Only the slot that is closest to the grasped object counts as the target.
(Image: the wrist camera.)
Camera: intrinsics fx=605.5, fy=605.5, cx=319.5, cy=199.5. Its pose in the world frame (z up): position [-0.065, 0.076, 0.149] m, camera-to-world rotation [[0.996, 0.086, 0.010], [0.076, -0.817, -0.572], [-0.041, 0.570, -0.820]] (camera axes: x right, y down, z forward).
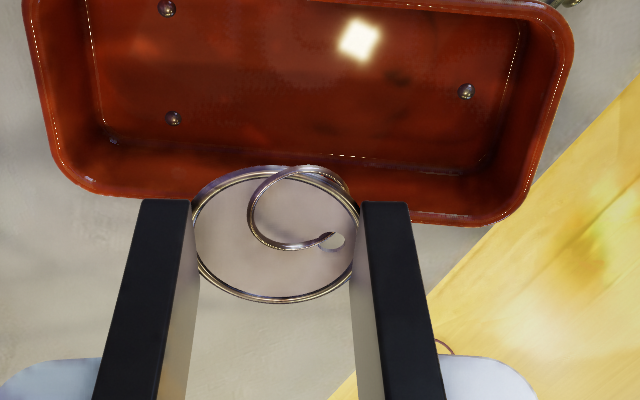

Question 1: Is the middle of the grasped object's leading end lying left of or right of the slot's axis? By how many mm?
right, 1.3 mm
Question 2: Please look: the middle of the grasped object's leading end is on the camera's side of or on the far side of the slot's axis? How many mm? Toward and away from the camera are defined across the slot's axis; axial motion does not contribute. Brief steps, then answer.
Leading end at [281, 231], slot at [293, 112]
Gap along the axis ≈ 27.6 mm
Pushed straight in, it lands at [294, 148]
Its miss has a component of 35.3 px away from the camera
Scale that way ≈ 4.44 px/mm
Offset = 35.3 / 4.44 = 8.0 mm
Final answer: far side, 8.0 mm
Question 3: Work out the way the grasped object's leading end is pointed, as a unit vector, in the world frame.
[-0.08, 0.11, -0.99]
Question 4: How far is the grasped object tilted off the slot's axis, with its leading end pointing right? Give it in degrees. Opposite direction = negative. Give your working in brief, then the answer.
Leading end at [281, 231]
10 mm back along its center line: [280, 277]
If it were straight, that would be at [275, 272]
The difference has a component of 6.1 px right
At about 6.58 px/mm, that's 6.1 / 6.58 = 0.9 mm
Its back end leans asin(0.9 / 10) = 5° that way, so its leading end points left
Final answer: -5
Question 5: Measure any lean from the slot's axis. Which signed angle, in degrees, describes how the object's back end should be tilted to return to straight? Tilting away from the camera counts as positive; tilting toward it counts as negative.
-6°
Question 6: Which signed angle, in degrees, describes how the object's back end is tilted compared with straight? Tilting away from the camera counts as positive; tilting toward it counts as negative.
+6°
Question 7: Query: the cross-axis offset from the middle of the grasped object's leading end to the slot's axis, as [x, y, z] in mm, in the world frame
[-0.5, 8.0, 0.0]
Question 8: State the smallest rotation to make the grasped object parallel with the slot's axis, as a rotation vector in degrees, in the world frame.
[-6, -5, 0]
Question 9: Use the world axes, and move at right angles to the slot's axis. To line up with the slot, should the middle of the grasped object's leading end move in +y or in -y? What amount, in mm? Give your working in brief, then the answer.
Move right ≈ -1.3 mm, along [1.00, -0.09, 0.00]
Move away from the camera ≈ -7.9 mm, along [-0.09, -1.00, 0.00]
y: -1.3 × -0.09 + -7.9 × -1.0 = 8.0 mm
Final answer: +y, 8.0 mm
